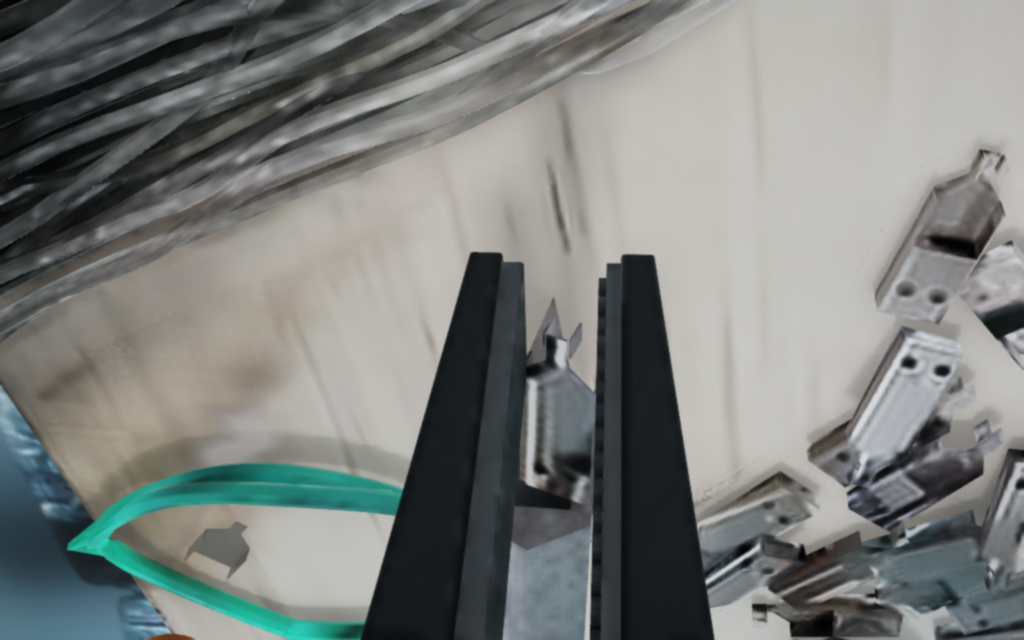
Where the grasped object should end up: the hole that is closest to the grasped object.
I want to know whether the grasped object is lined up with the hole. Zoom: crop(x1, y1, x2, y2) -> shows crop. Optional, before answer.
crop(380, 280, 700, 600)
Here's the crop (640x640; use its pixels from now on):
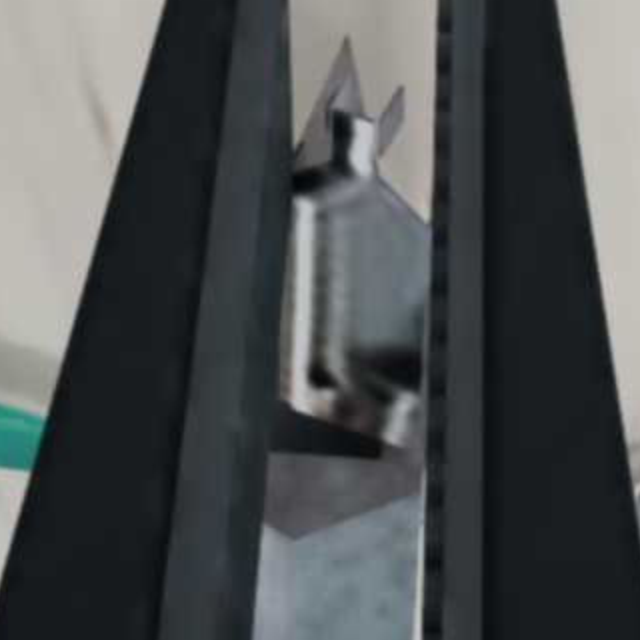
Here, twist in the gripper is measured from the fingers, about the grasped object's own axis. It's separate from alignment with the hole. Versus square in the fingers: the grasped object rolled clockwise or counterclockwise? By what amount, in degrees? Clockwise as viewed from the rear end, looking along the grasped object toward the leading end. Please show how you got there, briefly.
Across its leading end, its midline runs from (291, 385) to (428, 433)
Square in the fingers, that would run from (284, 405) to (433, 412)
So it's rolled about 21° clockwise
So: clockwise, 21°
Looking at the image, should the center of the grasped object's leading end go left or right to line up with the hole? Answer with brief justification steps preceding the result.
Leading end at (359, 409), hole at (305, 428)
Gap along the axis ≈ 2.8 mm
Pushed straight in, it lands at (358, 430)
Its miss has a component of 53.1 px right
Scale that way ≈ 12.21 px/mm
Offset = 53.1 / 12.21 = 4.3 mm
So: left
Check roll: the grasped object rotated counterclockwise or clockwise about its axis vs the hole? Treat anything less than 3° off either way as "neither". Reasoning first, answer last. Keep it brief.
Across its leading end, its midline runs from (291, 385) to (428, 433)
Matched to the hole, that would run from (284, 404) to (433, 414)
So it's rolled about 19° clockwise
So: clockwise
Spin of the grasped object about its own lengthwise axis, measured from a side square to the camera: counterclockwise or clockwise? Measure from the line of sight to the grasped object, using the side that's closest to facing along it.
clockwise
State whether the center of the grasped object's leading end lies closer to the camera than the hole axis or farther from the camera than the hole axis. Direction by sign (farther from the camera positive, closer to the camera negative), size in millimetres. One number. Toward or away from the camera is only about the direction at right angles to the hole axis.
0.0
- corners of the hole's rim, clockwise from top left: (231, 398), (385, 409), (381, 459), (224, 448)
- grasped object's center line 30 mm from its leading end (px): (364, 146)
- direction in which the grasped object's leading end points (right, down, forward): [0.02, 0.73, 0.68]
